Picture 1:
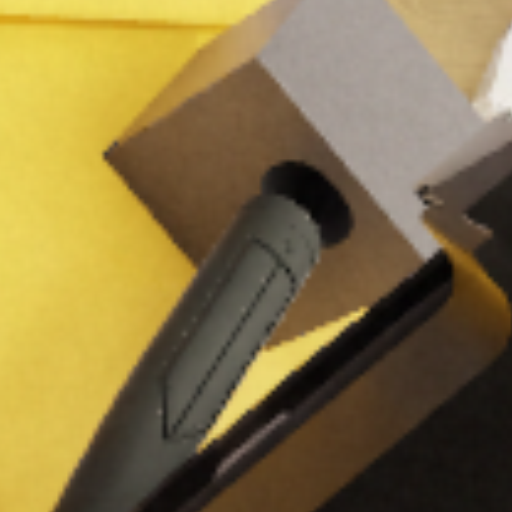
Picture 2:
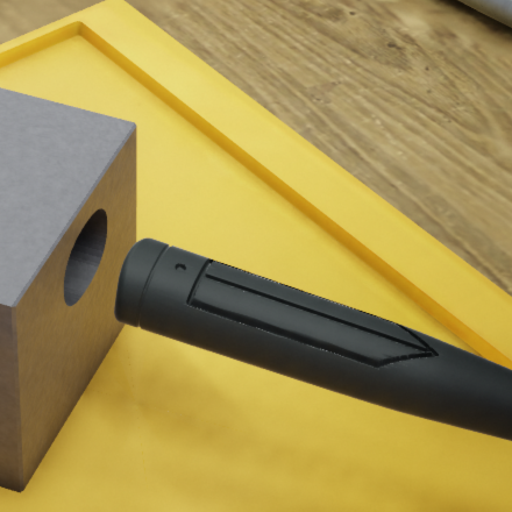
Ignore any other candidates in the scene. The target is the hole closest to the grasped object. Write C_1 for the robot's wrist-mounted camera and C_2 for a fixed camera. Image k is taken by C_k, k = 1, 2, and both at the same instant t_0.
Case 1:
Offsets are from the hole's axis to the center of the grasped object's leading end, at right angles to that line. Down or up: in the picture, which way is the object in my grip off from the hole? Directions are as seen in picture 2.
down

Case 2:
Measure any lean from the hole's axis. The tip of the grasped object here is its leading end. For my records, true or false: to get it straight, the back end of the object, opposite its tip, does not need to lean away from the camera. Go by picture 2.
True

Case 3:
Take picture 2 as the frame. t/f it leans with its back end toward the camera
false

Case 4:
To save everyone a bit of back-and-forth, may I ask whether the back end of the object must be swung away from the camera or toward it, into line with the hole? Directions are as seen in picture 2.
Toward

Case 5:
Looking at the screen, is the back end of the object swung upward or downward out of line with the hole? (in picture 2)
downward

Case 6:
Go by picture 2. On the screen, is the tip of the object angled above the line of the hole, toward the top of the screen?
Yes
